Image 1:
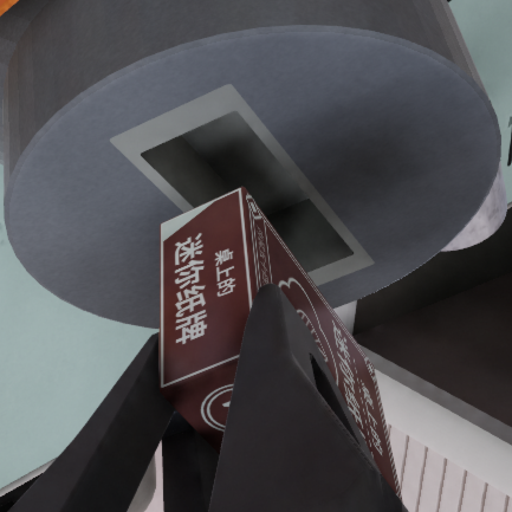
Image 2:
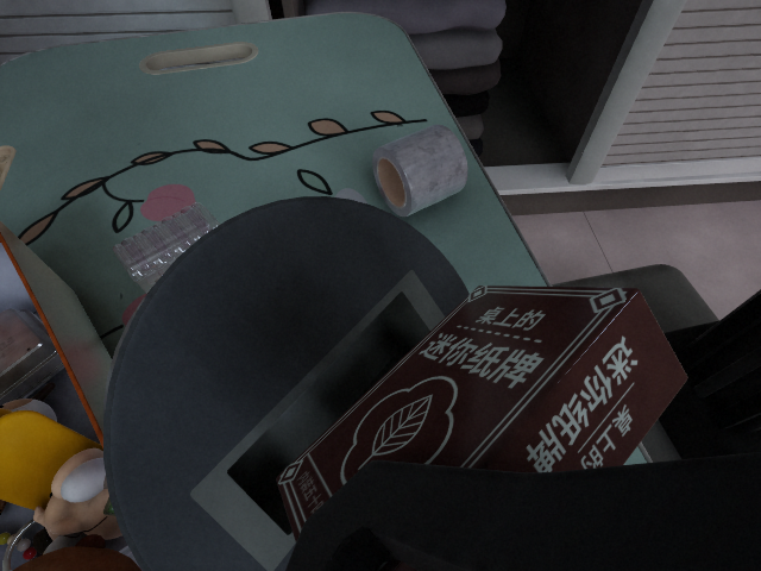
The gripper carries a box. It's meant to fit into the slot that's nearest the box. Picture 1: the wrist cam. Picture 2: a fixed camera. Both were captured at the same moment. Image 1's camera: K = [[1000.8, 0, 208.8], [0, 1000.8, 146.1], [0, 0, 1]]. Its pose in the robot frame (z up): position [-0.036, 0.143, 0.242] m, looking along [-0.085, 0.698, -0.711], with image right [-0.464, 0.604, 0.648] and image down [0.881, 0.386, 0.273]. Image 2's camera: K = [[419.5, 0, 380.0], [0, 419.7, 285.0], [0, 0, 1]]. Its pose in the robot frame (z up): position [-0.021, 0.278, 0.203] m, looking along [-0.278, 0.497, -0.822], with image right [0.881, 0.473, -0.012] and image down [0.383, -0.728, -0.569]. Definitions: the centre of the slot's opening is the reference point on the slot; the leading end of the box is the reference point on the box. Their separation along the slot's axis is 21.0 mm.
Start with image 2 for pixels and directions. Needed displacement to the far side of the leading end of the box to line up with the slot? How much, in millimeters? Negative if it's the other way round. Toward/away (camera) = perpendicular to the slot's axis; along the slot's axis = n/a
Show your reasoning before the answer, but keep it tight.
Image 2: leading end at [410, 402], slot at [352, 398]
Image 1: leading end at [273, 298], slot at [256, 208]
Let g be the gap along the axis, d the offset away from image 2's camera, and s the offset downward in image 2
s ≈ -1.5 mm
In image 2 it looks 13.0 mm out along the axis: 0.5 g + 0.86 d + 0.01 s = 13.0
In image 1 it looks 19.1 mm out along the axis: 0.82 g + 0.47 d - 0.33 s = 19.1
Solving: g = 21.0 mm, d = 2.9 mm
So: -2.9

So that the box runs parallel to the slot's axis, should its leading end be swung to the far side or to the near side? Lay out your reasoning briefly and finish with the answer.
If it were straight, the box would be seen about 38° from end-on
It's seen about 30° from end-on
Its back end leans 38 - 30 = 8° to the near side, so its leading end points to the far side
So: near side

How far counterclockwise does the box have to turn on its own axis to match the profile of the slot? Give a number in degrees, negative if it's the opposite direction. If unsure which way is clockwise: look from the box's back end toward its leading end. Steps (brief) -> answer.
Across its leading end, its midline runs from [303, 509] to [498, 314]
Matched to the slot, that would run from [303, 508] to [499, 315]
So it's rolled about 1° counterclockwise
So: -1

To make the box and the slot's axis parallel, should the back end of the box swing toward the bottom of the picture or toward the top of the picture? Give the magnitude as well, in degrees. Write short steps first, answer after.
Leading end at [410, 402]
30 mm back along its center line: [493, 453]
If it were straight, that would be at [520, 421]
The difference has a component of 36.3 px toward the bottom of the picture
At about 6.47 px/mm, that's 36.3 / 6.47 = 5.6 mm
Its back end leans asin(5.6 / 30) = 11° that way, so its leading end points toward the top of the picture
So: up, 11 degrees

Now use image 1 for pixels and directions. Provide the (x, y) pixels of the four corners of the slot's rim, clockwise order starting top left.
[138, 153], [236, 109], [355, 254], [273, 286]

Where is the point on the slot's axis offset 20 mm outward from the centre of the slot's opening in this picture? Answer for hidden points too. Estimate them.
[273, 286]

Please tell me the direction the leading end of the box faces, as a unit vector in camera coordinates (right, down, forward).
[-0.04, -0.61, 0.79]

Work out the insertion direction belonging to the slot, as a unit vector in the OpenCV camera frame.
[-0.14, -0.77, 0.63]

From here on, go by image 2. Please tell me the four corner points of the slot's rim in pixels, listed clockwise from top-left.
[401, 290], [441, 346], [288, 536], [225, 472]

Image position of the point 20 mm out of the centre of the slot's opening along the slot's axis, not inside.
[396, 407]

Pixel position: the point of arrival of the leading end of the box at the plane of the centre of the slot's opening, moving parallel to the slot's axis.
[362, 394]

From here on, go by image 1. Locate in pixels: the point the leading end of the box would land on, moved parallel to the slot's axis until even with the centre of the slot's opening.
[256, 217]

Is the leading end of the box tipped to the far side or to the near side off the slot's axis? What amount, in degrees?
far side, 14 degrees

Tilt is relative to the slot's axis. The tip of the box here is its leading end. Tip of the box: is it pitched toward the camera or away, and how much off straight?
Away, 14°
